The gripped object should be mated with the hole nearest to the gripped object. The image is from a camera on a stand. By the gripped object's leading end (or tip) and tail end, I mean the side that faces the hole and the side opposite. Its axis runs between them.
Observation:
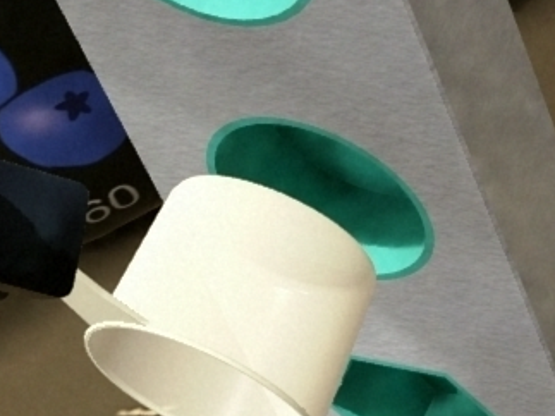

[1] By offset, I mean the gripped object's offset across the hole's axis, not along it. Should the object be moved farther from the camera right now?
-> Yes
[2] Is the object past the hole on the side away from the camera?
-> No
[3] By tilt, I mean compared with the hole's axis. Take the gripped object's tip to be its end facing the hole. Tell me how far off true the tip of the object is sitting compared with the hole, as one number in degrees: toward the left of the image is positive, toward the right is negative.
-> 3°
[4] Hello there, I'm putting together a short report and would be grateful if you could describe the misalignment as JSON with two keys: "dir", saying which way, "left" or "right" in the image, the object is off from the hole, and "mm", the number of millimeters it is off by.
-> {"dir": "left", "mm": 4.3}
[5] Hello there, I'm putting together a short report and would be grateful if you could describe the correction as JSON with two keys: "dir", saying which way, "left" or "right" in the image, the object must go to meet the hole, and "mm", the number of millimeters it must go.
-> {"dir": "right", "mm": 4.3}
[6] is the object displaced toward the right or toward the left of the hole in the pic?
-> toward the left
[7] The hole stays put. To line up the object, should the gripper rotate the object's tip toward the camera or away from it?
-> Rotate the tip 8° away from the camera.
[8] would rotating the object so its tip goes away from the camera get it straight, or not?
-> yes
